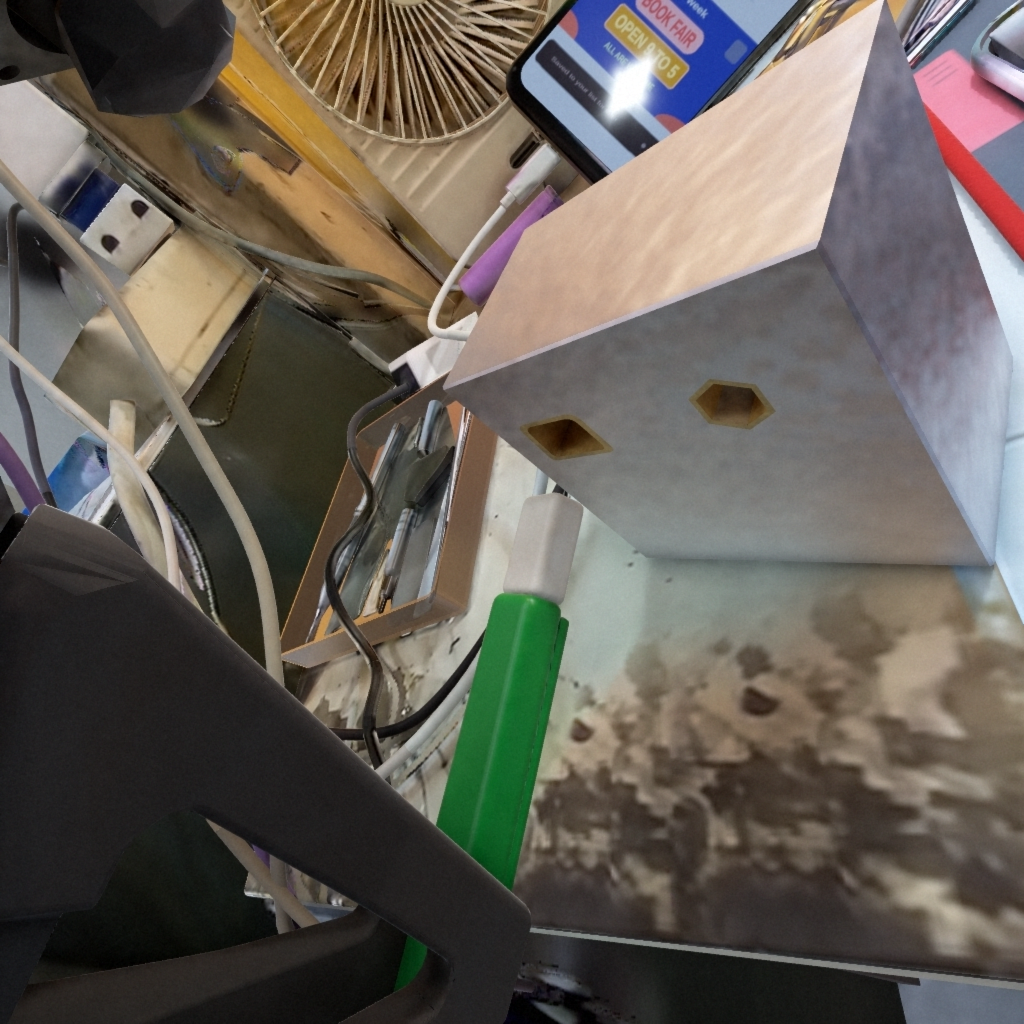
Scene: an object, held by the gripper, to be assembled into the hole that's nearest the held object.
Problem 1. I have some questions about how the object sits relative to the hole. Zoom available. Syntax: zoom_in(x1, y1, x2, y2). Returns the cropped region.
zoom_in(160, 340, 600, 780)
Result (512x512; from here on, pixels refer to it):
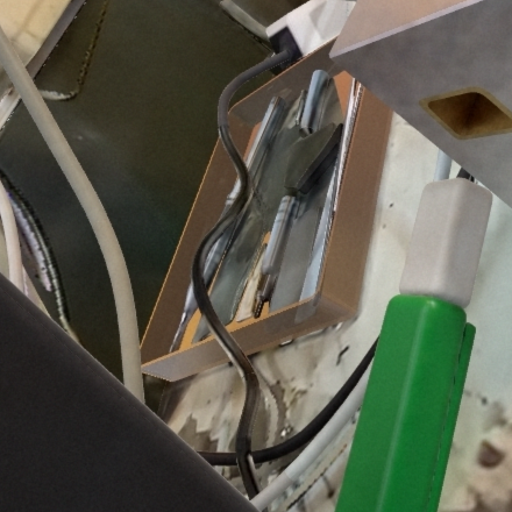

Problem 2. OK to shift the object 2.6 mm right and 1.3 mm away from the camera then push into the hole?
No. That move goes the wrong way. Swing the object's rear end 9 deg left and 6 deg toward the camera, pivoting on its leading end. Roll it 5 deg clockwise, as seen from its rear end. Move the object 2.6 mm left and 1.3 mm away from the camera. Then slide it straight in.

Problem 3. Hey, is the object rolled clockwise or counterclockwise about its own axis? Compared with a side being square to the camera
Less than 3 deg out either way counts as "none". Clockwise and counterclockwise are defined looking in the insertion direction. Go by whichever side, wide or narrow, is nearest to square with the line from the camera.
Clockwise

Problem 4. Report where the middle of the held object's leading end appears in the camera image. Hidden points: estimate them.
[459, 185]

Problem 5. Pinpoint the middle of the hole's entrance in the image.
[469, 114]

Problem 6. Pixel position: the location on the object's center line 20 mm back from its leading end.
[427, 321]

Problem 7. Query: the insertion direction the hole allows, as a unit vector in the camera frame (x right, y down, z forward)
[0.37, -0.86, 0.35]

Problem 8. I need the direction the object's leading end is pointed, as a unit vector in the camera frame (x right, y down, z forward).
[0.24, -0.94, 0.24]

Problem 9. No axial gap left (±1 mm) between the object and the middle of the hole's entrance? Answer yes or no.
No

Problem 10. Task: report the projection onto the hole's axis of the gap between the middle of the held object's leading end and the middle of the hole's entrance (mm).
12.0 mm

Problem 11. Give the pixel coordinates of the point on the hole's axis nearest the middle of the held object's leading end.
[441, 181]

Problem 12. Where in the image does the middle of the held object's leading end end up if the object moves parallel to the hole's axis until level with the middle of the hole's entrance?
[486, 117]
